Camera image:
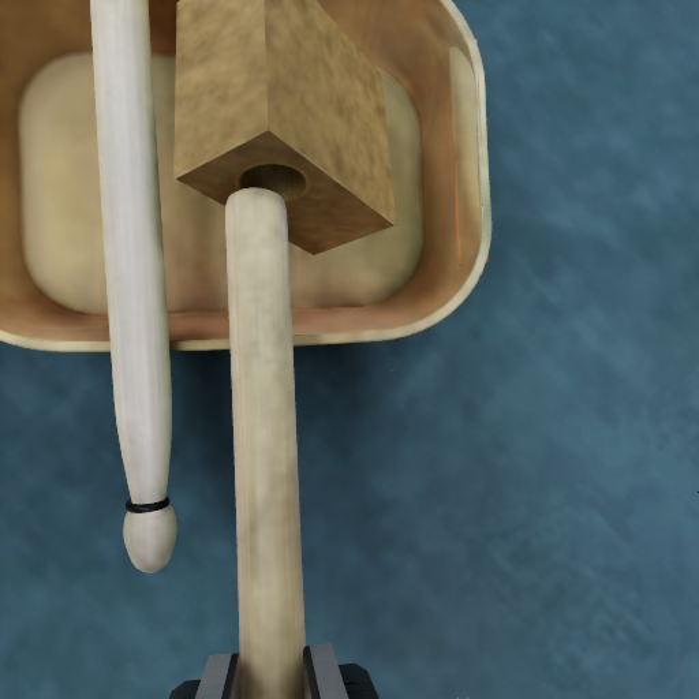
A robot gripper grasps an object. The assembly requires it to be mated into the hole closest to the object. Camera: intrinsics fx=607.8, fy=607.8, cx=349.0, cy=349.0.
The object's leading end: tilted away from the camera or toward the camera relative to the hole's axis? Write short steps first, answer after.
Leading end at (255, 194)
50 mm back along its center line: (261, 389)
If it were straight, that would be at (260, 384)
The difference has a component of 6.9 px away from the camera
At about 1.01 px/mm, that's 6.9 / 1.01 = 6.8 mm
Its back end leans asin(6.8 / 50) = 8° that way, so its leading end points toward the camera
Answer: Toward
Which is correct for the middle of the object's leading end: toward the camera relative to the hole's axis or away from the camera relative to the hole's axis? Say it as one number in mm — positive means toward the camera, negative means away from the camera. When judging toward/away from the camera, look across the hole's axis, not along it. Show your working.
Leading end at (255, 194), hole at (272, 184)
Gap along the axis ≈ 3.4 mm
Pushed straight in, it lands at (255, 183)
Its miss has a component of 0.7 px toward the camera
Scale that way ≈ 2.15 px/mm
Offset = 0.7 / 2.15 = 0.3 mm
Answer: 0.3
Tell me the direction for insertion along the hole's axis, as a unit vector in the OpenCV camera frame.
[-0.07, -0.95, 0.29]
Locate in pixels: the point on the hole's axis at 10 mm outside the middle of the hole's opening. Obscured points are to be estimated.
(274, 218)
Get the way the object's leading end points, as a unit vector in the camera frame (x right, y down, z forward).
[-0.05, -0.99, 0.16]
